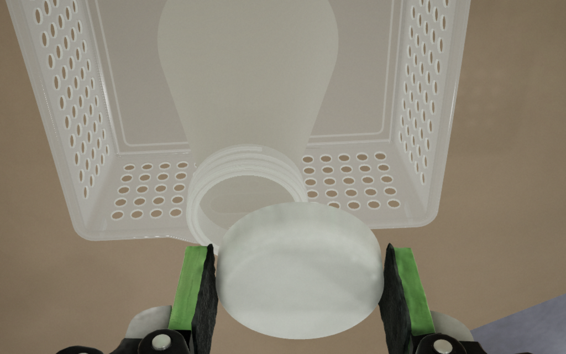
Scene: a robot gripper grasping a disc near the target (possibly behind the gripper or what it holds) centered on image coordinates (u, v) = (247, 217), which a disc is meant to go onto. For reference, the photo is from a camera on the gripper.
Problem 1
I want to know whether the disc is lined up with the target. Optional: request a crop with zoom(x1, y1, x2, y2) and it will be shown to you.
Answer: zoom(140, 4, 490, 354)
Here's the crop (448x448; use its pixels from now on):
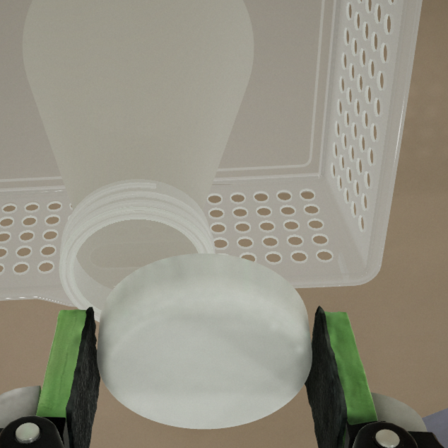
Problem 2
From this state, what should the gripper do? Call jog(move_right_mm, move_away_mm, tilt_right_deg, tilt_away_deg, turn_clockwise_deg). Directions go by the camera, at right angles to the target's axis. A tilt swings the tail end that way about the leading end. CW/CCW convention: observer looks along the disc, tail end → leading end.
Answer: jog(-17.2, 5.2, 3, -6, 0)
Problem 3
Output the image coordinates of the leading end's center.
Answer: [203, 326]
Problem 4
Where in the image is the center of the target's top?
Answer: [137, 273]
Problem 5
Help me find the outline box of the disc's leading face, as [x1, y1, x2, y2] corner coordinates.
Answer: [100, 251, 307, 388]
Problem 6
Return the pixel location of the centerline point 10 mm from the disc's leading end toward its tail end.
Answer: [204, 357]
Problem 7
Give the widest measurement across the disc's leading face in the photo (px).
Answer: 208 px
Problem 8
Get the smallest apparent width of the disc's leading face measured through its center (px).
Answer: 137 px
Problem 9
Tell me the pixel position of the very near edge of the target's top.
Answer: [132, 207]
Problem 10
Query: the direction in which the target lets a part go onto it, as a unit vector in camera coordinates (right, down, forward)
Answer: [-0.04, -0.58, 0.81]
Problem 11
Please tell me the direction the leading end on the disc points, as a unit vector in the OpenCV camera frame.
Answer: [0.01, -0.66, 0.75]
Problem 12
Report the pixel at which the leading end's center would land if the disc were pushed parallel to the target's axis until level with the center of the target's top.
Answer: [197, 256]
